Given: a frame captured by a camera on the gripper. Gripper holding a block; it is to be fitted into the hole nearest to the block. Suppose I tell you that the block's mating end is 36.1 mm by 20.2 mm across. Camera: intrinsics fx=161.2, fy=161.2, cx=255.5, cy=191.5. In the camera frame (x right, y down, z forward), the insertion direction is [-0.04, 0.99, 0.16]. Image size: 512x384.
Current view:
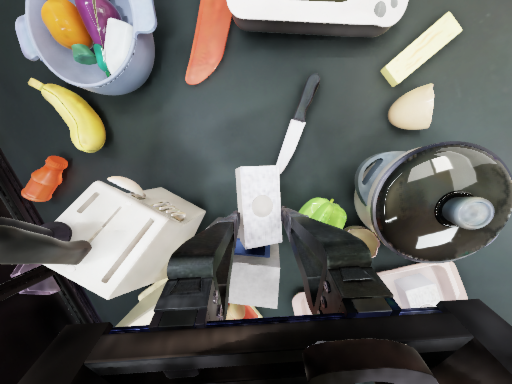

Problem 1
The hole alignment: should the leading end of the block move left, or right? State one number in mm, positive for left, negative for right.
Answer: 16.4

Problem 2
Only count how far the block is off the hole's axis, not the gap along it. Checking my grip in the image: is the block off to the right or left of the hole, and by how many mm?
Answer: Right, 16.4 mm

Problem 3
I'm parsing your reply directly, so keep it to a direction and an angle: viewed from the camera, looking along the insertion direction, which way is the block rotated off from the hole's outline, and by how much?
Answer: counterclockwise 24°

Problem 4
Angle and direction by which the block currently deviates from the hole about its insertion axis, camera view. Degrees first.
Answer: 24° counterclockwise

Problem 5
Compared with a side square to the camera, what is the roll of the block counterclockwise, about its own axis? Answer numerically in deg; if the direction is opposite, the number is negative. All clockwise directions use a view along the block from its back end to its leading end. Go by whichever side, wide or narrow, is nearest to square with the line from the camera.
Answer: 18

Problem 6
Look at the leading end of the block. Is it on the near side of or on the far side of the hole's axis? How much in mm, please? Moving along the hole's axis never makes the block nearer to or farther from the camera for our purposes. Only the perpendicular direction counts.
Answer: near side, 2.1 mm

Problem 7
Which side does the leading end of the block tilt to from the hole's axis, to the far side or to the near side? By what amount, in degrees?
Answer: near side, 5°

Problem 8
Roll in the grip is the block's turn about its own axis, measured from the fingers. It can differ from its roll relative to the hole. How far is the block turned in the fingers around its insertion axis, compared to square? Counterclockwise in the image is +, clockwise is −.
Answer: 17°

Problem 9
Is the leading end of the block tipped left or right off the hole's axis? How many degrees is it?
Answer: right, 6°

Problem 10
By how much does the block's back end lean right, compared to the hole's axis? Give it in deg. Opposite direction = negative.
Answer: -6
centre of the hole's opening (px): (243,246)
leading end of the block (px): (260,242)
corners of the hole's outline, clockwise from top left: (226,238), (265,241), (264,255), (218,251)
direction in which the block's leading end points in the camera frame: [0.06, 1.00, 0.08]
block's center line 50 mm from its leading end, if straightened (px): (263,190)
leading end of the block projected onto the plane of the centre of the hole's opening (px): (260,248)
